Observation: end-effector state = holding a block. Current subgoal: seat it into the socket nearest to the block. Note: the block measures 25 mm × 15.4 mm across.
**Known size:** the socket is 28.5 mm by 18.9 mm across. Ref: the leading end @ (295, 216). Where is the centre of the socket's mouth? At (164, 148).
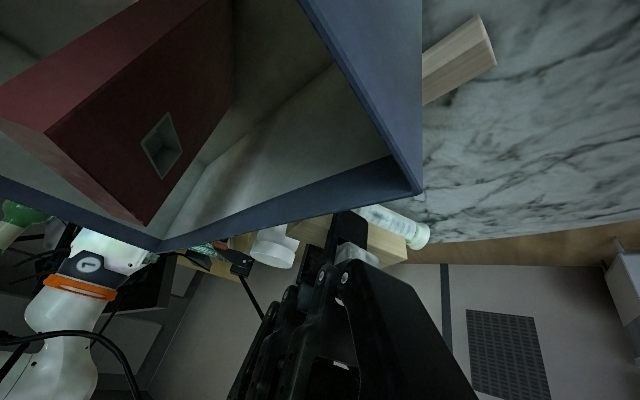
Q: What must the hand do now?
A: Swing the block's rear end 12.1° to the near side, pivoting on its leading end. Roll it 7.8° counterclockwise, as seen from its rear end. Move the block 9.7 mm toward the top of the picture. Then guide it straight in.

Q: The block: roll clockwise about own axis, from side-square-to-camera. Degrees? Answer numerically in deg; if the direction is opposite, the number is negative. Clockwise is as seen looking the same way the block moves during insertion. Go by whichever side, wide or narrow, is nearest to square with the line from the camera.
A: +32.3

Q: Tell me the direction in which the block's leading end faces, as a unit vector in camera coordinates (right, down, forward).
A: [-0.86, -0.37, -0.36]

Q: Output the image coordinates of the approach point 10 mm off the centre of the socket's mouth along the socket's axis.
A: (184, 155)

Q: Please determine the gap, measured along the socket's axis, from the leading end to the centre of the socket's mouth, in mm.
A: 75.1 mm

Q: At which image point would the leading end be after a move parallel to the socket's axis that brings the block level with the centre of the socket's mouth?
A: (158, 166)

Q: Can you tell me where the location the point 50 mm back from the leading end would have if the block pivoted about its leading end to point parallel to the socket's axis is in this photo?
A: (373, 245)

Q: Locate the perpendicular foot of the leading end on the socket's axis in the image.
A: (301, 200)
